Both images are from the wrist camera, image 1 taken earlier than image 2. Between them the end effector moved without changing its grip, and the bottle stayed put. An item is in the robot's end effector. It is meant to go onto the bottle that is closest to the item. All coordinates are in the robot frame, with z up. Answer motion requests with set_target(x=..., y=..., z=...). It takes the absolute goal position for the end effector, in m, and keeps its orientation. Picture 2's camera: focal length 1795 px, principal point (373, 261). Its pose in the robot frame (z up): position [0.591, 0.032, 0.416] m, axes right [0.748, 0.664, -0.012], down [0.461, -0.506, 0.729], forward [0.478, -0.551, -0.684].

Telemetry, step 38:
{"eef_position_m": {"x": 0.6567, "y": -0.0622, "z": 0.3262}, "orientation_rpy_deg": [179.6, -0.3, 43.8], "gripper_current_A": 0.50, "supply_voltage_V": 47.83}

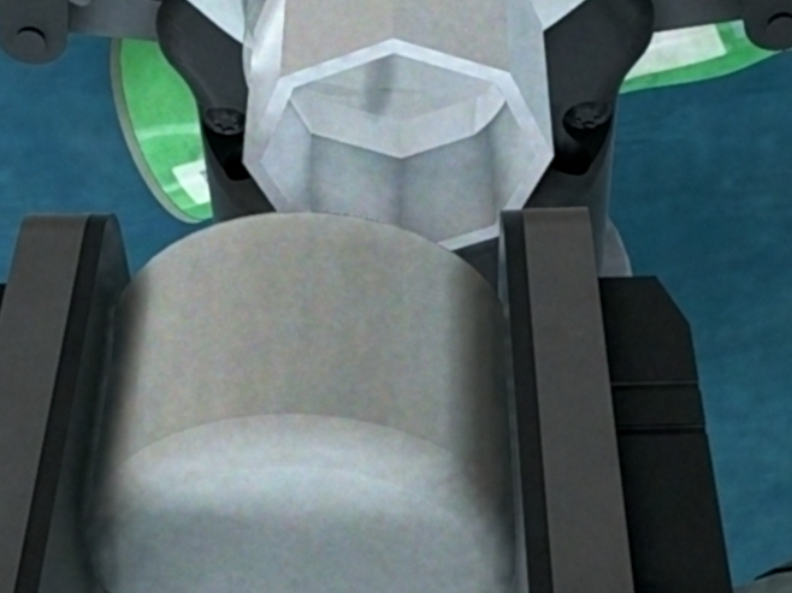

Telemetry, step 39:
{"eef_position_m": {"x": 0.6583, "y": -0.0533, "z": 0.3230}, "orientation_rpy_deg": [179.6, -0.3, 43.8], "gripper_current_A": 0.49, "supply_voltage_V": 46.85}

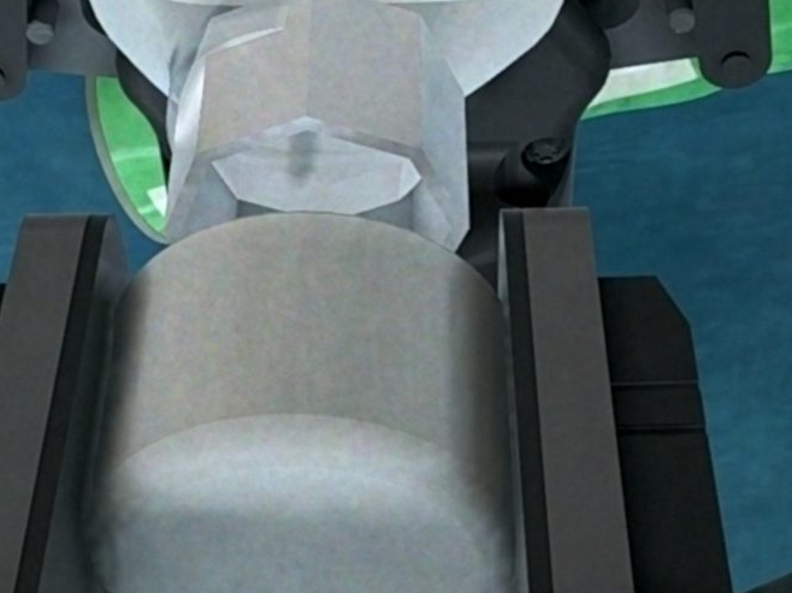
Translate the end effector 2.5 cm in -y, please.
set_target(x=0.6583, y=-0.0783, z=0.3230)
